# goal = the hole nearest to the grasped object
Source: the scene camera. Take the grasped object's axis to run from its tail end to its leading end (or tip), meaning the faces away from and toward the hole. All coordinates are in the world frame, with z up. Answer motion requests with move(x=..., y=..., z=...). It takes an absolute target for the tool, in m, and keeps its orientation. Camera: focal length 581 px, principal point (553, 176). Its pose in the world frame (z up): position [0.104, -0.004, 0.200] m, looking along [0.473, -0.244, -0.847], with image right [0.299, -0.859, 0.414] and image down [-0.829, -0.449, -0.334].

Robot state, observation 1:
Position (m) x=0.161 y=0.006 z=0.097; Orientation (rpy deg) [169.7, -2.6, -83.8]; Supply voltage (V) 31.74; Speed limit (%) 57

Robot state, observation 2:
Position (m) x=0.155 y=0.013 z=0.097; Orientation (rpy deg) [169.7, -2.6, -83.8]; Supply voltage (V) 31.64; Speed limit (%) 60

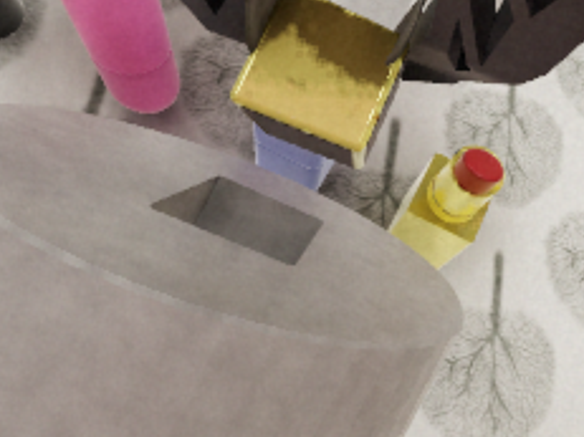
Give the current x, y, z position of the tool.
x=0.155 y=0.013 z=0.097
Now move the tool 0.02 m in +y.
move(x=0.155, y=0.033, z=0.097)
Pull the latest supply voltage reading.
31.64 V
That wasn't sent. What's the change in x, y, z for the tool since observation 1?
x=-0.006 y=0.007 z=0.000
